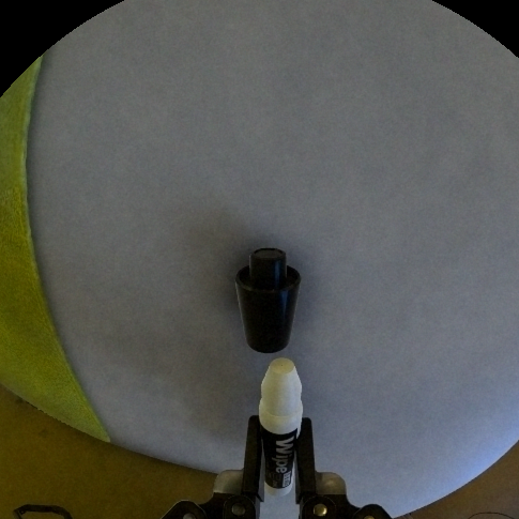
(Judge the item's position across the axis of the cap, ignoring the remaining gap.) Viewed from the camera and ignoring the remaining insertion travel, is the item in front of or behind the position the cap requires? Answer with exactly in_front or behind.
in_front
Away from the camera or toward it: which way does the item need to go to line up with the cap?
away
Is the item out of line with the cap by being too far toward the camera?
Yes
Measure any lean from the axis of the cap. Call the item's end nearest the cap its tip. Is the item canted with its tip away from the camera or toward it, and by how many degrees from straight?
Tip away from the camera, 5°
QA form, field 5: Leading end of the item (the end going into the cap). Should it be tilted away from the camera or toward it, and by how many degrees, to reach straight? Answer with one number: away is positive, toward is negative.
-5°
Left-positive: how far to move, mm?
5.1 mm
